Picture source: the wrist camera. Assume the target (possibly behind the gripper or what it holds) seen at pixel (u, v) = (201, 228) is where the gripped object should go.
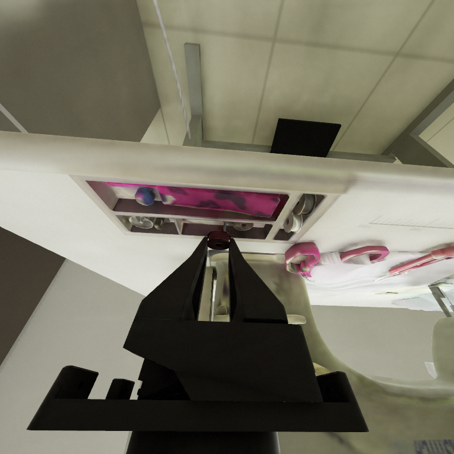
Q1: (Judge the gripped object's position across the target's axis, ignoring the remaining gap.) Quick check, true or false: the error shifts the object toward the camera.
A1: True

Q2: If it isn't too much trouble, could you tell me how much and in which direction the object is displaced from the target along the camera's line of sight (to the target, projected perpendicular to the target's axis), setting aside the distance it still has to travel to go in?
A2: 10.9 mm toward the camera

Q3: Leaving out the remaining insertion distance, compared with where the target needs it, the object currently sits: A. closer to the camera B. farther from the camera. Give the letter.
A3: A

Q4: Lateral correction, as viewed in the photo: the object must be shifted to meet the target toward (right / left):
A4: Left

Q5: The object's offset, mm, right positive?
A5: 17.0 mm

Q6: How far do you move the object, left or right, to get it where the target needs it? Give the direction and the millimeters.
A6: 17.0 mm left
